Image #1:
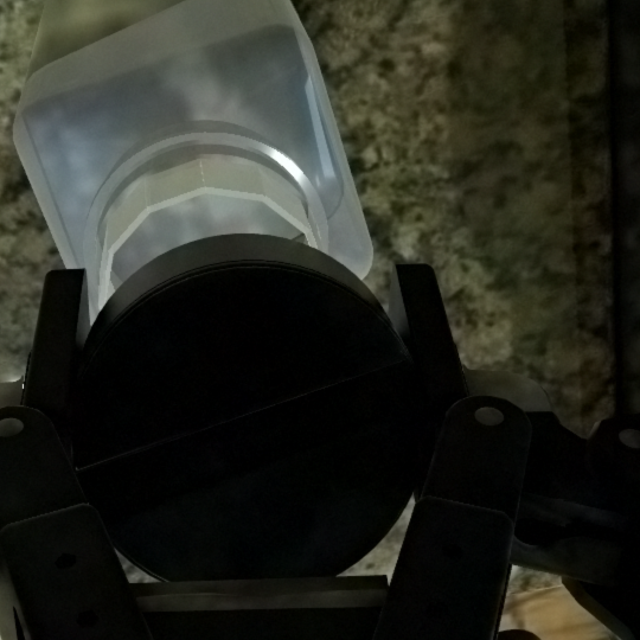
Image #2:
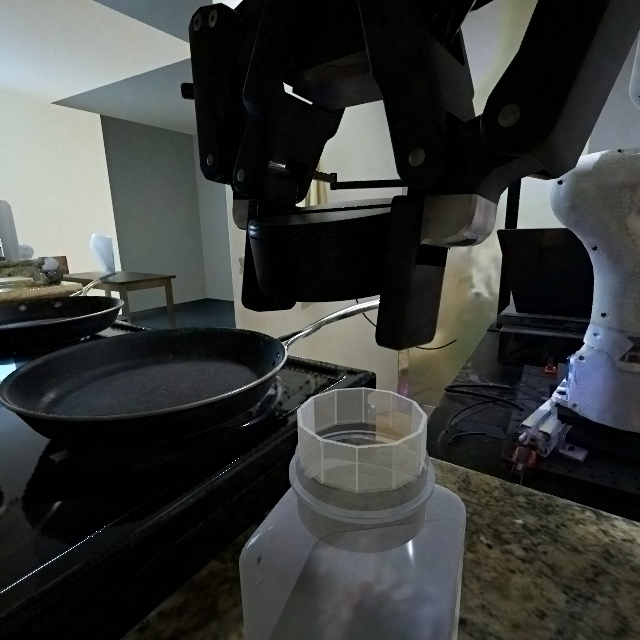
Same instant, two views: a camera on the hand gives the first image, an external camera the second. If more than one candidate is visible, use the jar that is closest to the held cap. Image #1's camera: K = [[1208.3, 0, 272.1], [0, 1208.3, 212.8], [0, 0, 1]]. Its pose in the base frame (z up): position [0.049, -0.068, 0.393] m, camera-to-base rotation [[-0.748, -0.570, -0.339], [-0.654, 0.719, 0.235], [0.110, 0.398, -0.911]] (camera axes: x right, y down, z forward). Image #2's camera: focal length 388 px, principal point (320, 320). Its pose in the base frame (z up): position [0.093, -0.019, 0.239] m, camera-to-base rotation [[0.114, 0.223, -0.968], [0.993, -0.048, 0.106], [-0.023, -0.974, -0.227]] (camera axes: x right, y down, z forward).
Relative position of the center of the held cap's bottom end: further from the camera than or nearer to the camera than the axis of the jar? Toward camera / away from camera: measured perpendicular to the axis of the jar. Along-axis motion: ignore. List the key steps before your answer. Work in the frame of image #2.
Image #2: leading end at (341, 275), jar at (360, 412)
Image #1: leading end at (241, 389), jar at (214, 293)
Let g be the gap along the axis, d the offset away from image #2's camera, and s the offset to the right in image #2
s ≈ -6.3 mm
In image #2 it looks 42.8 mm out along the axis: 0.89 g + 0.45 d + 0.01 s = 42.8
In image #1 it looks 16.0 mm out along the axis: 0.46 g + 0.76 d + 0.46 s = 16.0
Solving: g = 51.3 mm, d = -6.2 mm
So: nearer
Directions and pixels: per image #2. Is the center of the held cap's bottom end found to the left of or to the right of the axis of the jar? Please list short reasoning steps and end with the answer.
Leading end at (341, 275), jar at (360, 412)
Gap along the axis ≈ 51.0 mm
Pushed straight on, it lands at (343, 420)
Its miss has a component of 17.6 px to the left
Scale that way ≈ 2.81 px/mm
Offset = 17.6 / 2.81 = 6.3 mm
So: left
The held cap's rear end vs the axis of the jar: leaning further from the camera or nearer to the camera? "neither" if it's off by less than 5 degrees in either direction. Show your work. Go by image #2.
If it were straight, the held cap would be seen about 83° from end-on
It's seen about 75° from end-on
Its rear end leans 83 - 75 = 8° nearer to the camera, so its leading end points further from the camera
So: nearer
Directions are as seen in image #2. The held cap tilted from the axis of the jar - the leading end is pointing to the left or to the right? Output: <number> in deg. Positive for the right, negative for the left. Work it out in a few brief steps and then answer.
Leading end at (341, 275)
20 mm back along its center line: (335, 211)
If it were straight, that would be at (341, 210)
The difference has a component of 5.7 px to the left
At about 3.28 px/mm, that's 5.7 / 3.28 = 1.7 mm
Its rear end leans asin(1.7 / 20) = 5° that way, so its leading end points to the right
So: 5
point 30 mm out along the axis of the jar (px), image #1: (225, 369)
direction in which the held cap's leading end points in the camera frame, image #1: [-0.09, -0.23, 0.97]
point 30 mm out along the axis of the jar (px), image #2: (360, 333)
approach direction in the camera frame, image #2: [0.02, 0.97, 0.23]
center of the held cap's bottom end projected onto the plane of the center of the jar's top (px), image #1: (219, 255)
